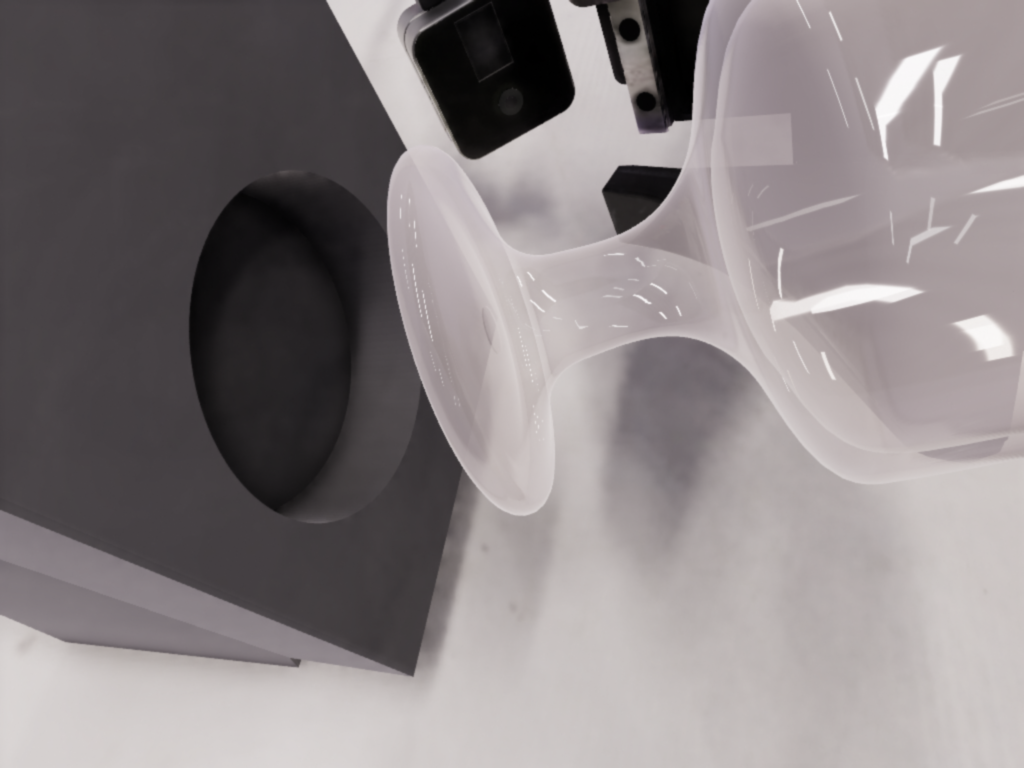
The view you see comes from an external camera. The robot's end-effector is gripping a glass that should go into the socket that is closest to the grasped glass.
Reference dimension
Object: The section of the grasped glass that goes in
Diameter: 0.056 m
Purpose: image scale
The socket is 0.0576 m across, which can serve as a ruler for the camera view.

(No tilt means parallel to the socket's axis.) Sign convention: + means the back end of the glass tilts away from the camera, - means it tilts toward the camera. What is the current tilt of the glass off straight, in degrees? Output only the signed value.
+9
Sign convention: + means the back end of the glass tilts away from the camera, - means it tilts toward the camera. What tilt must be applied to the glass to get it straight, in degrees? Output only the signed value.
-9
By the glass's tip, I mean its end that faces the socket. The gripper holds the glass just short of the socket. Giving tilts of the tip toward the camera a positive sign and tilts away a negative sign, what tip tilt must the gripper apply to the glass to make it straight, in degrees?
-9°
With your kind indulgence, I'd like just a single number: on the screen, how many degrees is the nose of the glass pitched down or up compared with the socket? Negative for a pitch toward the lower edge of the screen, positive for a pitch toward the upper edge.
-12°
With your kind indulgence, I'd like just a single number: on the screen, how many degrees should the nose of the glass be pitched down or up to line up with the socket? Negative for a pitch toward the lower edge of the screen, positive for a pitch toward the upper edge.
+12°
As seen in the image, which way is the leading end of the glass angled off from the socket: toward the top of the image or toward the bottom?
bottom
